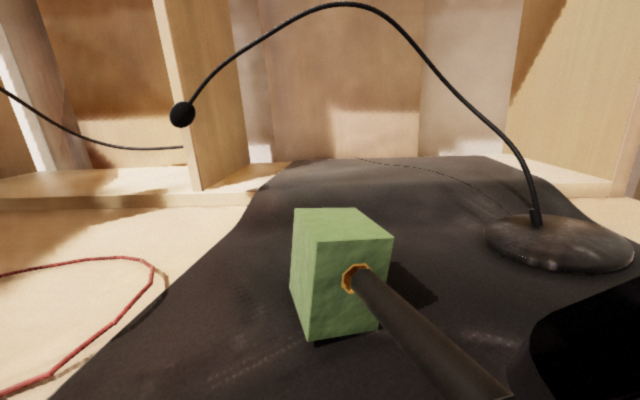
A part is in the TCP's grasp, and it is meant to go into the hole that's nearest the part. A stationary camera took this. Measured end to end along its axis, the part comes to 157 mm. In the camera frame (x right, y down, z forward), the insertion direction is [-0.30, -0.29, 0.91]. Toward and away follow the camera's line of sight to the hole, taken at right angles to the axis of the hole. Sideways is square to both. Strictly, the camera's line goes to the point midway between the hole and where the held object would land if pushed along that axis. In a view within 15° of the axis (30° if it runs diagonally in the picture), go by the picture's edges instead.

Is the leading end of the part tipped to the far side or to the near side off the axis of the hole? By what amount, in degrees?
far side, 8.3 degrees
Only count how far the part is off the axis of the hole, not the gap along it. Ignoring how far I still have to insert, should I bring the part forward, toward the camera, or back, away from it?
I should bring it back.
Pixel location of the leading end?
(361, 280)
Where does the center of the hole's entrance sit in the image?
(357, 278)
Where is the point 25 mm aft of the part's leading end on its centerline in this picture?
(385, 304)
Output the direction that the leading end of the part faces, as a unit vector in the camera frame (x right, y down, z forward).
[-0.27, -0.14, 0.95]
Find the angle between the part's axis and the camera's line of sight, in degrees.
34.4 degrees
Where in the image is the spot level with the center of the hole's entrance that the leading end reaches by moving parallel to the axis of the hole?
(356, 273)
